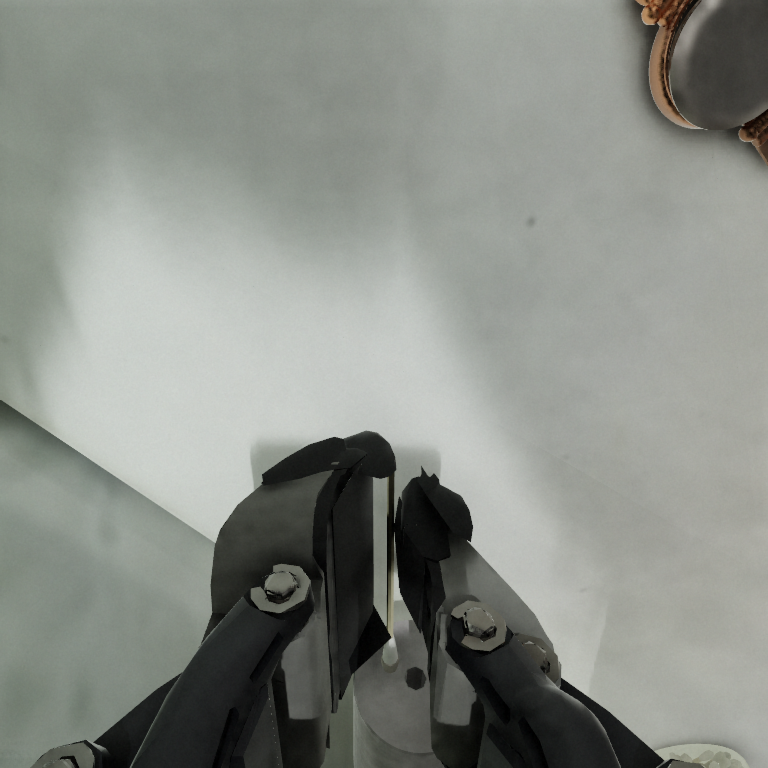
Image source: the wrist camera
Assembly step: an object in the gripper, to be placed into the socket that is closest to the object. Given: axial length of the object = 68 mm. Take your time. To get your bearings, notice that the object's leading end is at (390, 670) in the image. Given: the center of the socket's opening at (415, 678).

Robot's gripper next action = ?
Swing the object's tail end 4 degrees to the right and 14 degrees toward the viewer, pivoting on its leading end. Move the object 8 mm to the right and 2 mm away from the viewer. Then slide it straight in.

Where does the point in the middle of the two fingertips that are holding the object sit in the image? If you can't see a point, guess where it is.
(390, 498)

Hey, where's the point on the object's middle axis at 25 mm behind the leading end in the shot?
(390, 602)

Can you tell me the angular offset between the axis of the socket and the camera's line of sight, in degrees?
28 degrees

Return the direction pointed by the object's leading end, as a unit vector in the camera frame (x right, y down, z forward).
[0.00, 0.97, 0.24]

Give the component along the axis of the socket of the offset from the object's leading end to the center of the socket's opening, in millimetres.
5 mm

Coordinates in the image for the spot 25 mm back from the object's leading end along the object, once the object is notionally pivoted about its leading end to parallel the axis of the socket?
(393, 620)

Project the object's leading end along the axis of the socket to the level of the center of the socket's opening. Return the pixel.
(389, 679)

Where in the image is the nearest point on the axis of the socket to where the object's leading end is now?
(416, 669)
